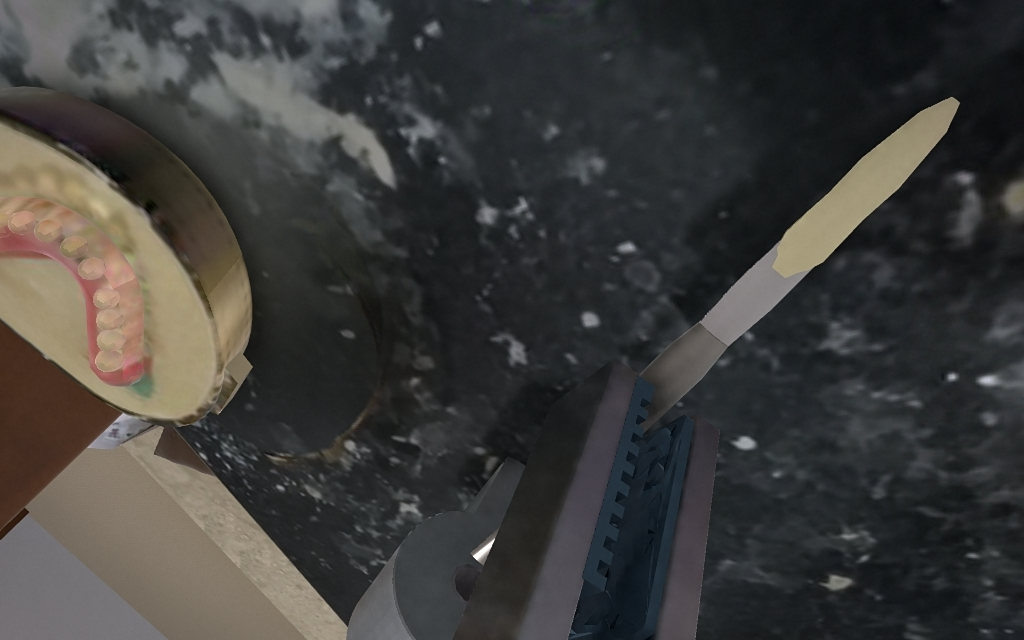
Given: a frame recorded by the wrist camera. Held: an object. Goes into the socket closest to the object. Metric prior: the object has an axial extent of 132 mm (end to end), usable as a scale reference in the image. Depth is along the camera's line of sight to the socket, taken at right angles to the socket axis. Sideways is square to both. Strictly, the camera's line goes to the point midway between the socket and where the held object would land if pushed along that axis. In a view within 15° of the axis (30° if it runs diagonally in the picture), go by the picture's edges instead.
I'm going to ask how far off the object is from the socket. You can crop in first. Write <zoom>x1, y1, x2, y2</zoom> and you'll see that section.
<zoom>360, 470, 530, 640</zoom>
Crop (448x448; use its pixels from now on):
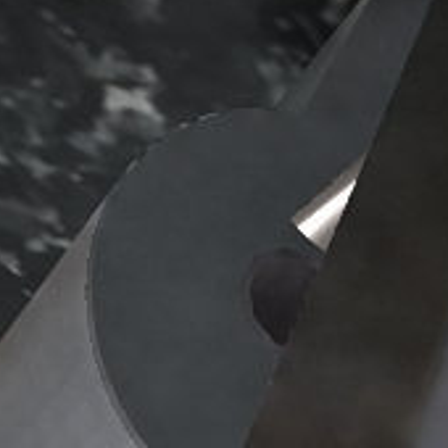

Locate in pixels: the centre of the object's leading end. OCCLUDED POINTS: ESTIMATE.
[315, 237]

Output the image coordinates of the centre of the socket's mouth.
[295, 304]

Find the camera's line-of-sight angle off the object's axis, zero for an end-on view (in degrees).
47 degrees

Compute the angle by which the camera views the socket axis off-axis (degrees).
33 degrees

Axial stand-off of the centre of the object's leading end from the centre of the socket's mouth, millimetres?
22.5 mm

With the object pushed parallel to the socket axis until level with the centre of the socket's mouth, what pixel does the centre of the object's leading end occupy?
[223, 336]

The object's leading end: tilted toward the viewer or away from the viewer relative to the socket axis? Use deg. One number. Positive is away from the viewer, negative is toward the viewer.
-12

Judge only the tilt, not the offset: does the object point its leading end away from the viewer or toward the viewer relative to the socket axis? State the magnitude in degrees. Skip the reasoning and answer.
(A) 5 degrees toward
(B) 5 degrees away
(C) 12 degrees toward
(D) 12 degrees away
C

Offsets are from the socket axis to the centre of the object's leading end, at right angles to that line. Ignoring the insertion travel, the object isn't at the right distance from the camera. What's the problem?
It's too close to the camera.

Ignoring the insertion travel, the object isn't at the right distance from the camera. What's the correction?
Move it farther from the camera.
